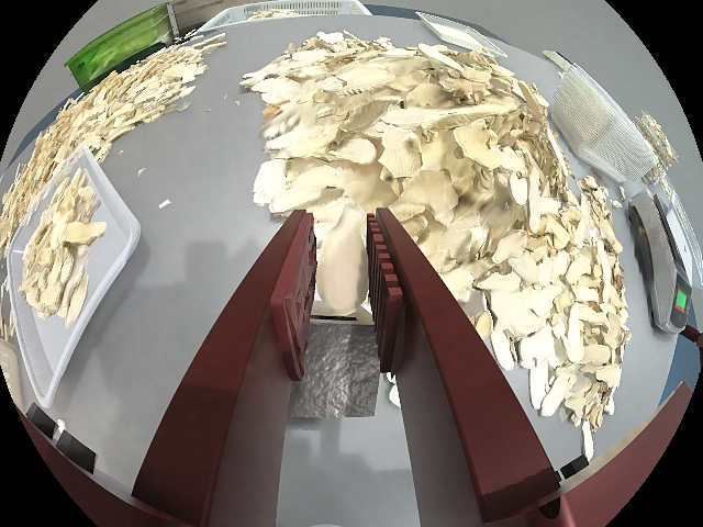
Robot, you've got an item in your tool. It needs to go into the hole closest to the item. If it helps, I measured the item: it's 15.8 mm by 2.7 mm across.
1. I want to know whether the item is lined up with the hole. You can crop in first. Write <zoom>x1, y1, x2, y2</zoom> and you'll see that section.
<zoom>210, 140, 460, 390</zoom>
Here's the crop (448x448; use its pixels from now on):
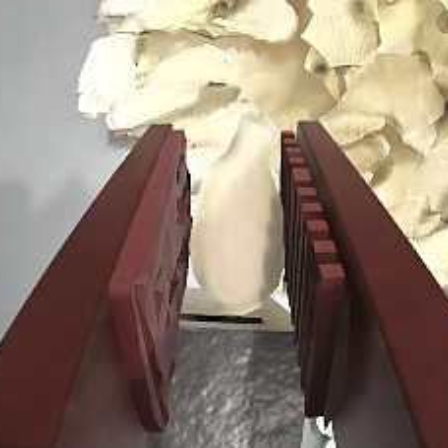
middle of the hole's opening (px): (211, 318)
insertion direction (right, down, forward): [-0.08, 1.00, 0.00]
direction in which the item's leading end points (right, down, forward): [-0.10, 0.97, -0.23]
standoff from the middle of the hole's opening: 2.2 mm
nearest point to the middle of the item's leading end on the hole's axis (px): (212, 305)
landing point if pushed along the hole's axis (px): (232, 328)
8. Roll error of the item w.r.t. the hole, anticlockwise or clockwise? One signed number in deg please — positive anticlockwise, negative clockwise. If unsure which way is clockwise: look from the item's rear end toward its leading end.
-3.0
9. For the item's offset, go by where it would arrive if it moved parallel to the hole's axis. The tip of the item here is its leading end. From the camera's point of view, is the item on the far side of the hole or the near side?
The near side
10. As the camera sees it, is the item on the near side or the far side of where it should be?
the near side
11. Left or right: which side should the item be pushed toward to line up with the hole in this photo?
left
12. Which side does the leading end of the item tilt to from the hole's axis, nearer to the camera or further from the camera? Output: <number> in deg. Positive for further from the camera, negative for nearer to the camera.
-13.1
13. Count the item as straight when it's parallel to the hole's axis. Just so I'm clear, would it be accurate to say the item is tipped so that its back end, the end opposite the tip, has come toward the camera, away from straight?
No
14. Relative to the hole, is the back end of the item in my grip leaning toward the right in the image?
Yes
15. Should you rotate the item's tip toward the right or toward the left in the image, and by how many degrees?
Toward the right, 1.7°
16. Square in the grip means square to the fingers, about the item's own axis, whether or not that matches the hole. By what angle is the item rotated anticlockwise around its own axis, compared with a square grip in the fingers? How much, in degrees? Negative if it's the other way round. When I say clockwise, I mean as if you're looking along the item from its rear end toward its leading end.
7.2
